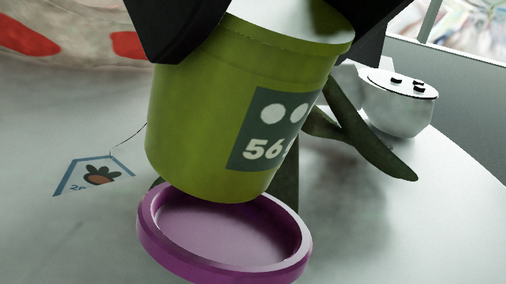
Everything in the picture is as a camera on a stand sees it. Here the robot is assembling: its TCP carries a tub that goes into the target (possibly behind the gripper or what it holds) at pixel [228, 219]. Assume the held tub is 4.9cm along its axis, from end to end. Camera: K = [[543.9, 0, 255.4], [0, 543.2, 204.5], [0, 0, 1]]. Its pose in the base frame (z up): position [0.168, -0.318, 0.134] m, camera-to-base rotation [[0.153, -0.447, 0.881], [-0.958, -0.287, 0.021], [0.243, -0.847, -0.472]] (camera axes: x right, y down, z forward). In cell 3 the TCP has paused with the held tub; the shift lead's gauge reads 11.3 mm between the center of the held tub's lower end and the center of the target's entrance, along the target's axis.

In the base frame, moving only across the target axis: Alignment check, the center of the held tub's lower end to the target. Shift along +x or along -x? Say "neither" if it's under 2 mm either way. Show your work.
Move right ≈ 9.5 mm, along [0.11, -0.99, 0.00]
Move to the far side ≈ -8.8 mm, along [0.99, 0.11, 0.00]
x: 9.5 × 0.11 + -8.8 × 0.99 = -7.7 mm
=> -x
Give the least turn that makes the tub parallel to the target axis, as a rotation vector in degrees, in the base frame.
[-7, 6, 0]
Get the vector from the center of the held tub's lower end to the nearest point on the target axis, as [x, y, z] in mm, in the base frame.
[-7.7, -10.4, 0.0]
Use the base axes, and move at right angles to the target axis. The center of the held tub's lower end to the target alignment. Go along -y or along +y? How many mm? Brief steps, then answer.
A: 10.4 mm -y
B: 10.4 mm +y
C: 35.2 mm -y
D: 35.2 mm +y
Move right ≈ 9.5 mm, along [0.11, -0.99, 0.00]
Move to the far side ≈ -8.8 mm, along [0.99, 0.11, 0.00]
y: 9.5 × -0.99 + -8.8 × 0.11 = -10.4 mm
=> A
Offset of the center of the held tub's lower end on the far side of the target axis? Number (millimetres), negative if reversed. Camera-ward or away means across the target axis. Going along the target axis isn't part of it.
8.8
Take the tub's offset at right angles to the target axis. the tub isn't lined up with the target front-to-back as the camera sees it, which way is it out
back, away from the camera
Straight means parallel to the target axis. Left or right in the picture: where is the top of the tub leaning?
Right
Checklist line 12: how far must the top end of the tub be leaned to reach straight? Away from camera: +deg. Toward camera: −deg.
7°
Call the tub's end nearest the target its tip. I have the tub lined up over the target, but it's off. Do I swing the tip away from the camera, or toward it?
Toward the camera.
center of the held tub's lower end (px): [207, 162]
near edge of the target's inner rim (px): [220, 261]
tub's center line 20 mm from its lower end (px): [229, 102]
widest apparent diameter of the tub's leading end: 131 px
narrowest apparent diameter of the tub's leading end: 69 px
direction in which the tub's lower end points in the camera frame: [-0.34, 0.76, 0.56]
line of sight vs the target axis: 60 deg
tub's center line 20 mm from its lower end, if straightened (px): [222, 97]
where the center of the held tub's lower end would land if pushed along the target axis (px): [199, 196]
